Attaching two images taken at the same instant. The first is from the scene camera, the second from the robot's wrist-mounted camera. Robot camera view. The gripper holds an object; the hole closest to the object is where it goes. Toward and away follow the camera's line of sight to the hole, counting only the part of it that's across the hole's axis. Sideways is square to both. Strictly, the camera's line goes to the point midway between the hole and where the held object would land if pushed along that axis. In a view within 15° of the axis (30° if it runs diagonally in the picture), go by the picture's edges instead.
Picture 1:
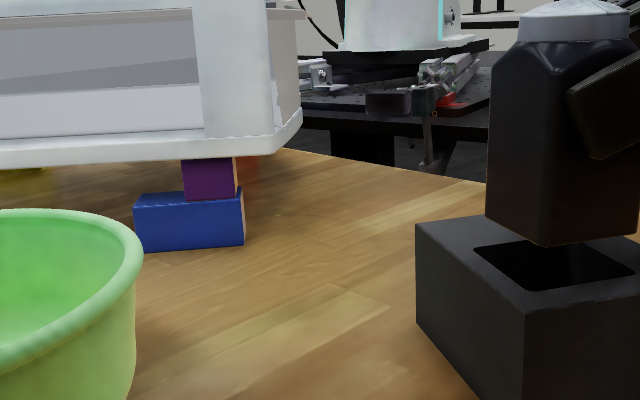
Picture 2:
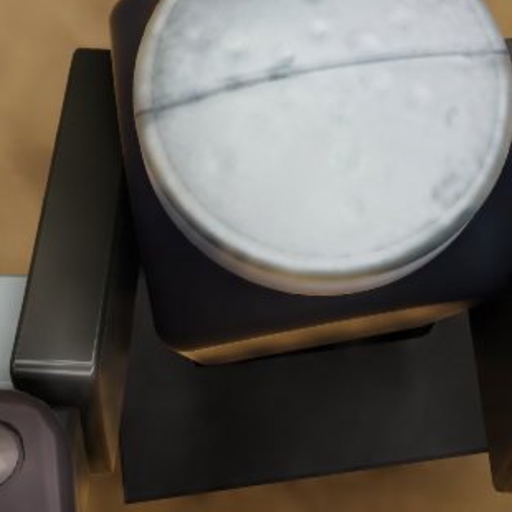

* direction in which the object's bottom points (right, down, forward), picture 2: [-0.02, 0.27, 0.96]
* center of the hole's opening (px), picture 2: (293, 228)
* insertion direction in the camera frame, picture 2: [0.00, 0.29, 0.96]
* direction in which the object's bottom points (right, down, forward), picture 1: [0.04, 0.96, 0.27]
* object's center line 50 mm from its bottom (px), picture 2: (324, 138)
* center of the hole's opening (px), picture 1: (549, 260)

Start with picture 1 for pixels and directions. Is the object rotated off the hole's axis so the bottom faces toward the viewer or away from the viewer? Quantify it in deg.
toward, 1.5 degrees
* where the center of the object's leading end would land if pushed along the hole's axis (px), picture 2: (289, 238)
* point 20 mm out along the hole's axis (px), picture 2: (299, 202)
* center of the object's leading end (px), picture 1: (556, 224)
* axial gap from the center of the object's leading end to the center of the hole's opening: 12.7 mm
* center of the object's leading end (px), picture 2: (292, 223)
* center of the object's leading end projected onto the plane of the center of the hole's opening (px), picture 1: (554, 260)

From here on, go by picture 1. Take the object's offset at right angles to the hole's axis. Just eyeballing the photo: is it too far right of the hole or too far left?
It's too far right.

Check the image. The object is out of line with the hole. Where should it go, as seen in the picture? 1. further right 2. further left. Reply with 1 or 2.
2
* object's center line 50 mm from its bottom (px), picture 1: (566, 70)

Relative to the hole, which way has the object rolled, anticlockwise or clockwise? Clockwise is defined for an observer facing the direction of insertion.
anticlockwise

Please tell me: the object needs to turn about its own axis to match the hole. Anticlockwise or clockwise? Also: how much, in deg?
clockwise, 2.6 degrees
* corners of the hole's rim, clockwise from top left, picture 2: (157, 128), (393, 97), (438, 335), (184, 370)

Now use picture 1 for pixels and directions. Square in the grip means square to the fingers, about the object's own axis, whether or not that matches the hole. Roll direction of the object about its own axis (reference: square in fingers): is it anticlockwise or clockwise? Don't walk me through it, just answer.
anticlockwise
